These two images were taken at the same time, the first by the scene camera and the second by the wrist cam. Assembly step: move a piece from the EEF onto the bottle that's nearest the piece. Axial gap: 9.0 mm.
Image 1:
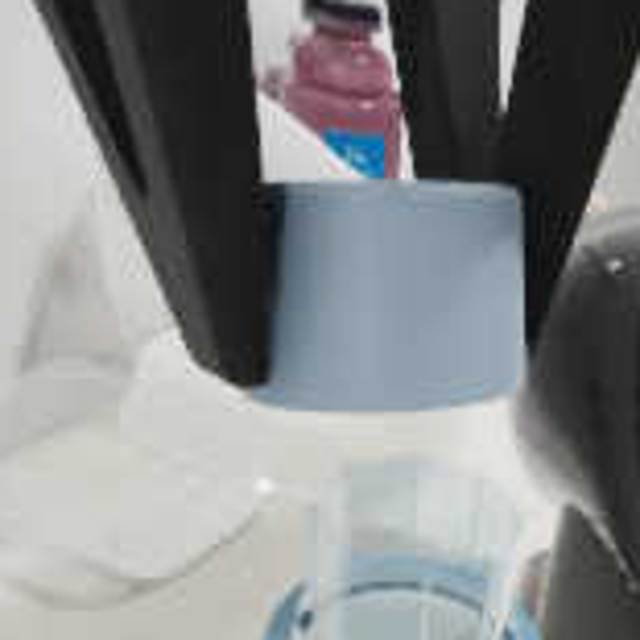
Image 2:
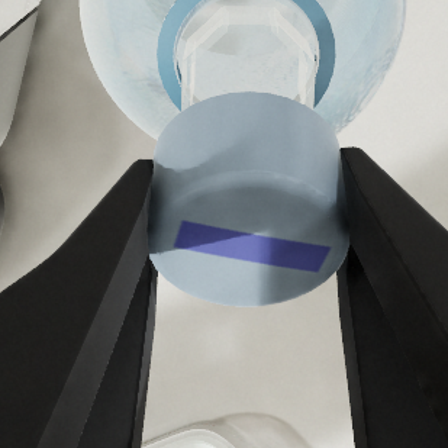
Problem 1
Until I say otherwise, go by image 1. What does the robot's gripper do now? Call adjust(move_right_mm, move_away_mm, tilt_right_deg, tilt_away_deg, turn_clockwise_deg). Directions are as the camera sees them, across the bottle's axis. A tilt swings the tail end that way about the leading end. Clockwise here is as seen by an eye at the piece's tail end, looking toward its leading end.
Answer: adjust(4.3, -8.6, 8, -15, 0)
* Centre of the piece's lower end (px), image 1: [386, 384]
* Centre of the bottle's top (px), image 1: [420, 509]
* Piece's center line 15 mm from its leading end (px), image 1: [373, 216]
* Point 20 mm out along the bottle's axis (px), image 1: [437, 312]
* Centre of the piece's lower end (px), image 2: [247, 166]
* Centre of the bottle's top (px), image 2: [248, 88]
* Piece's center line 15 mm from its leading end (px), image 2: [248, 237]
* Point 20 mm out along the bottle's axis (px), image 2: [250, 136]
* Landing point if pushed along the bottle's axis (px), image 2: [246, 143]
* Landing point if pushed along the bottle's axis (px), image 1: [382, 461]
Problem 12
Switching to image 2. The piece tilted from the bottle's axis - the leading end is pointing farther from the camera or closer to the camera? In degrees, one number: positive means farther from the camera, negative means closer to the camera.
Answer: -17
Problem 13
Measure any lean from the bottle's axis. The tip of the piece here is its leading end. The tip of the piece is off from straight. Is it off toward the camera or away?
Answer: toward
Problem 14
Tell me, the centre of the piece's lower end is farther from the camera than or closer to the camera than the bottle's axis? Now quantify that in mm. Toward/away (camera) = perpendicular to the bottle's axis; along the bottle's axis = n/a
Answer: Farther, 9.6 mm
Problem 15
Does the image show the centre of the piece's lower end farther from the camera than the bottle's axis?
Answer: Yes
